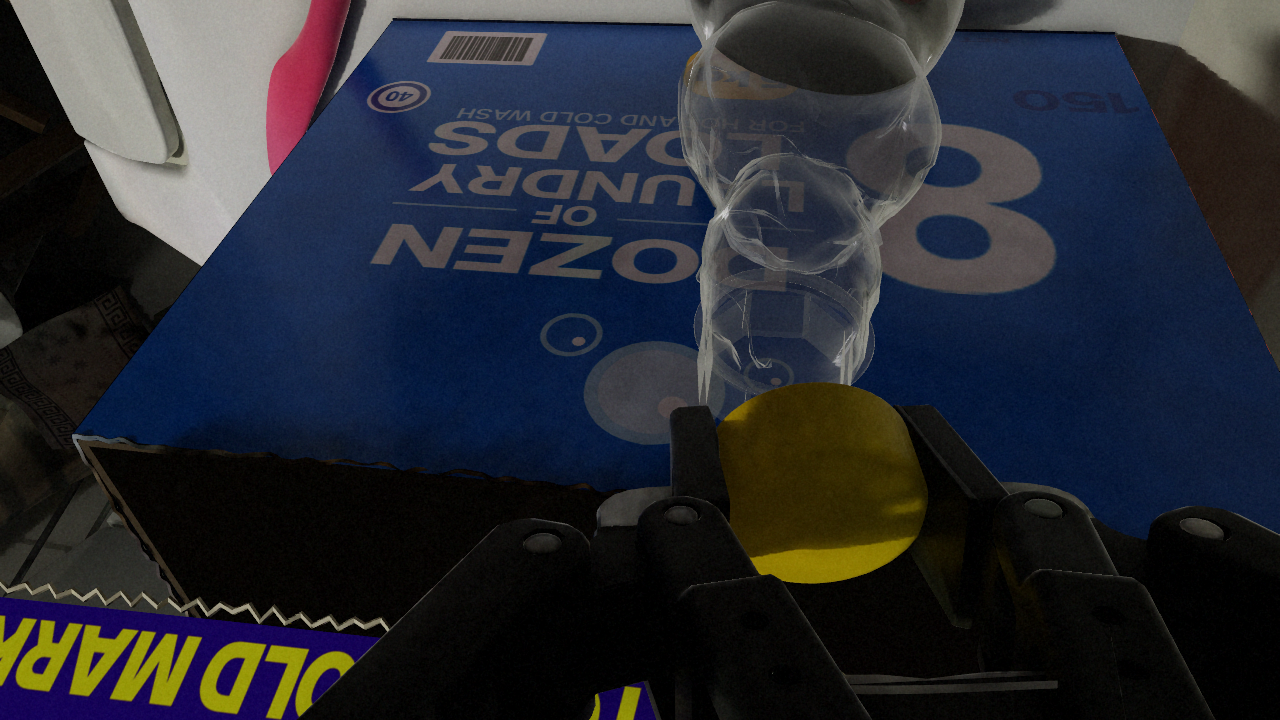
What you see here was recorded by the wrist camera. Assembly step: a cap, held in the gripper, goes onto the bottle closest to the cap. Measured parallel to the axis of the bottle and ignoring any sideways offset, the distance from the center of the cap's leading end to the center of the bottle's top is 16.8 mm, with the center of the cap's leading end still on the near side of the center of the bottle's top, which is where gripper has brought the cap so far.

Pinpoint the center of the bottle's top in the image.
(773, 387)
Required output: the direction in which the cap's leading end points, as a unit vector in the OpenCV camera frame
[-0.03, -0.65, 0.76]
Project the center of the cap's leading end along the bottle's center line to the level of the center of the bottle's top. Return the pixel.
(810, 386)
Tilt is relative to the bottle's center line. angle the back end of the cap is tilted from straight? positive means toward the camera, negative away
+3.0°
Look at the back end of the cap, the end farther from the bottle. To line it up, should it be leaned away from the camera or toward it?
Away
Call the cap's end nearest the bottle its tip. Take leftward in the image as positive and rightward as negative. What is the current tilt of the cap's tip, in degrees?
11.4°
